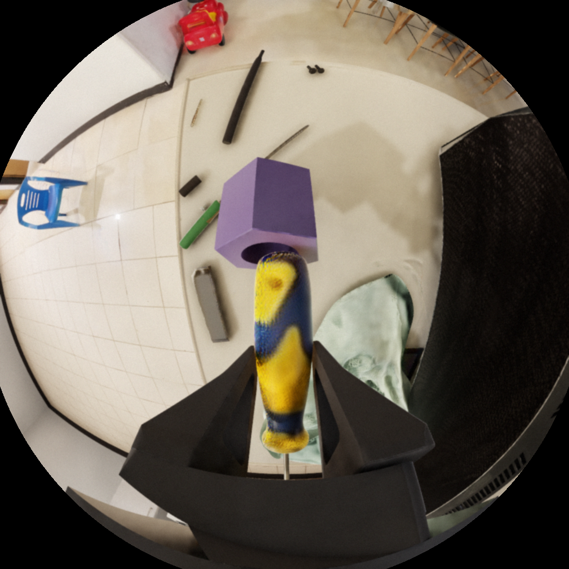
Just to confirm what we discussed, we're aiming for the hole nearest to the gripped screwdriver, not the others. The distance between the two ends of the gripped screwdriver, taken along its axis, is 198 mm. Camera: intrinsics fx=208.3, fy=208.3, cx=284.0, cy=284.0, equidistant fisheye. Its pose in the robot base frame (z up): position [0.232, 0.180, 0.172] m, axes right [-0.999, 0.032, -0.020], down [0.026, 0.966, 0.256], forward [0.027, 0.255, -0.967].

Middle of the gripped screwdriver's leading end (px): (282, 255)
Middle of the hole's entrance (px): (269, 255)
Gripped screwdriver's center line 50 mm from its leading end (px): (284, 349)
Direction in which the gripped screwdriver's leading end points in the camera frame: [-0.02, -0.98, 0.17]
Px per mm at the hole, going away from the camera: 0.7
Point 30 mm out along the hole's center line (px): (269, 309)
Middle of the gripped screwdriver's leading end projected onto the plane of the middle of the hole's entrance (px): (282, 253)
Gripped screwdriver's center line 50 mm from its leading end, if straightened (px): (283, 349)
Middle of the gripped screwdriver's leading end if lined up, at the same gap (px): (269, 257)

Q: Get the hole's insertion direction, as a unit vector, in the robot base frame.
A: [0.00, -0.87, -0.48]

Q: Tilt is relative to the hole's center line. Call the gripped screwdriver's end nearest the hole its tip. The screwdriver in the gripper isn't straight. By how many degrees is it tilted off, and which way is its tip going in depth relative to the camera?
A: 4°, tip toward the camera

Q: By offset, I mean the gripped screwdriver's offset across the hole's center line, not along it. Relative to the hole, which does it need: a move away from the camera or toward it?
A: away

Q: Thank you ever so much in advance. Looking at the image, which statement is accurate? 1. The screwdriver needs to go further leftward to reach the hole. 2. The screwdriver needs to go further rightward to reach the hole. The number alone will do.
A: 1

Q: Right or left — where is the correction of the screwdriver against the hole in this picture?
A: Left

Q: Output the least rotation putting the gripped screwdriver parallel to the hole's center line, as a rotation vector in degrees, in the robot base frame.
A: [4, 0, 0]

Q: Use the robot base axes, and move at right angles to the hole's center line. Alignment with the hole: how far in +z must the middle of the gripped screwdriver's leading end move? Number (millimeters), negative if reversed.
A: -1.7
